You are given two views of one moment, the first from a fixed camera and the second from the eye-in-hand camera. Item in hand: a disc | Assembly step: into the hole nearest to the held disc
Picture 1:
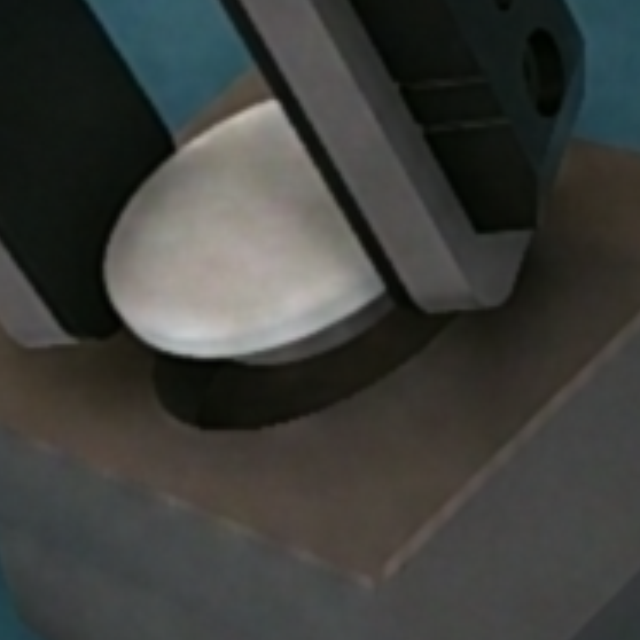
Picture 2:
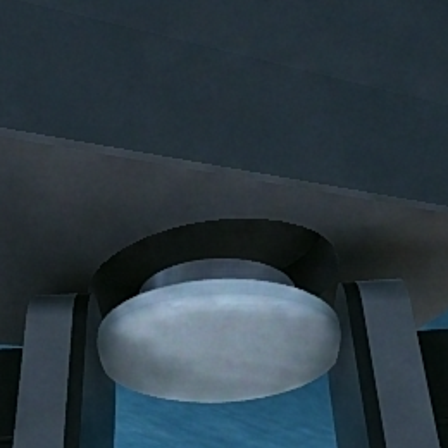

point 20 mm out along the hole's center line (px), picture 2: x=237, y=442
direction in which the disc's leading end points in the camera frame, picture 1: [0.38, 0.72, 0.58]
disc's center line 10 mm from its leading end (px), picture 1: x=263, y=183
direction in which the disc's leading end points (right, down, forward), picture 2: [-0.03, -0.90, 0.44]
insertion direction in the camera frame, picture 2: [-0.12, -0.90, 0.42]
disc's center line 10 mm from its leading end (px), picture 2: x=220, y=373
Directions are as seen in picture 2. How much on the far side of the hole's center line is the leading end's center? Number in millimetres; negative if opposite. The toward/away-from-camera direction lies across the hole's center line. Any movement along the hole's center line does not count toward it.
0.1
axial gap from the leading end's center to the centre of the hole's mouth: 1.7 mm
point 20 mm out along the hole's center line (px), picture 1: x=203, y=99
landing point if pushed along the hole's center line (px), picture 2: x=214, y=285
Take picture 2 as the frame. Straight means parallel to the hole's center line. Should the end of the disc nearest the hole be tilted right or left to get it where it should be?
left
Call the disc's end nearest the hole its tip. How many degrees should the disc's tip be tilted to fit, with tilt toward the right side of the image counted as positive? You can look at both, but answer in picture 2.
-5°
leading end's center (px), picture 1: x=314, y=280
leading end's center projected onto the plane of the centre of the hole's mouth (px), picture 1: x=323, y=296
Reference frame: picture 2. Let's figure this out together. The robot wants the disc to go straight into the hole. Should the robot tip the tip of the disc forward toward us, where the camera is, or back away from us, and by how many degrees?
Forward toward us, 2 degrees.
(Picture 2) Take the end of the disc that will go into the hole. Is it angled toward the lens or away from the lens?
Away from the lens
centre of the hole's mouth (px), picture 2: x=214, y=285
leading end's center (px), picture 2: x=216, y=297
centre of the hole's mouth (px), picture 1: x=324, y=296
